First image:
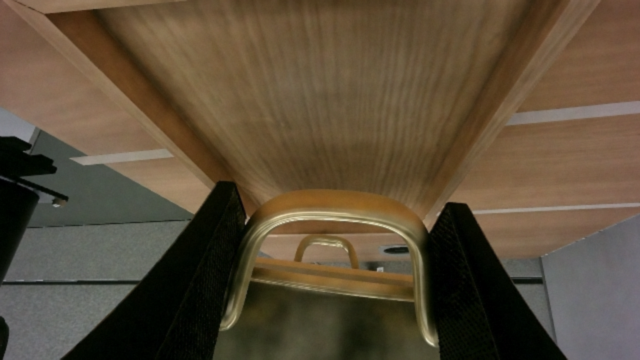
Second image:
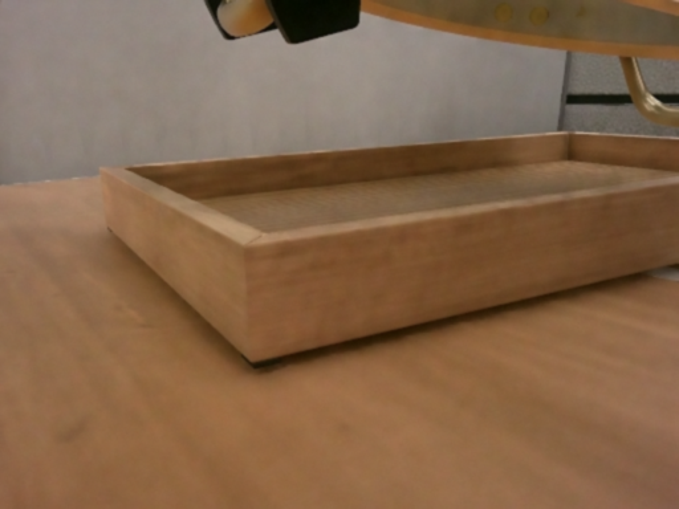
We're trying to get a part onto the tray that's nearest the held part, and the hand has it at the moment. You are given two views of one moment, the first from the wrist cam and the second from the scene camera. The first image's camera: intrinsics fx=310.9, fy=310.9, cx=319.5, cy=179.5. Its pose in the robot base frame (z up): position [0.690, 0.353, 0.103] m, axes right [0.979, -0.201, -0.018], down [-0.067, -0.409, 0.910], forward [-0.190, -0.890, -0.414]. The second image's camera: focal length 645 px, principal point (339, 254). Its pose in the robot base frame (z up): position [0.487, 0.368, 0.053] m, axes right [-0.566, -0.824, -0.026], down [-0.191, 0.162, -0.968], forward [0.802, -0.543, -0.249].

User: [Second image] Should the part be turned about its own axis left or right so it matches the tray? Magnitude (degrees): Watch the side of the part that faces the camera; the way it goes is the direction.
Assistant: 7.0 deg right
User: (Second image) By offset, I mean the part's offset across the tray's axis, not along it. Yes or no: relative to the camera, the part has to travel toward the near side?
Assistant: Yes
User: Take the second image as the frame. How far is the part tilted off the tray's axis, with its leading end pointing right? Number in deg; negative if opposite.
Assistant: -11.9
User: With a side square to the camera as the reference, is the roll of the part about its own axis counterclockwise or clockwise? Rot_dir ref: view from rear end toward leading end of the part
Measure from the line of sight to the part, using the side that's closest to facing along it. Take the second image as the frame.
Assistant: Counterclockwise
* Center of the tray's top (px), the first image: (330, 182)
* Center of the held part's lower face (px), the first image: (332, 224)
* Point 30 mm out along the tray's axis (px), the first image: (329, 230)
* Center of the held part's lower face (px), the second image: (492, 89)
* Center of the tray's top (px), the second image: (488, 158)
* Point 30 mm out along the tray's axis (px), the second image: (491, 77)
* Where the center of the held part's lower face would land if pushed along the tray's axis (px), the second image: (489, 158)
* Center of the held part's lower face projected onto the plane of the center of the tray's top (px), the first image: (332, 183)
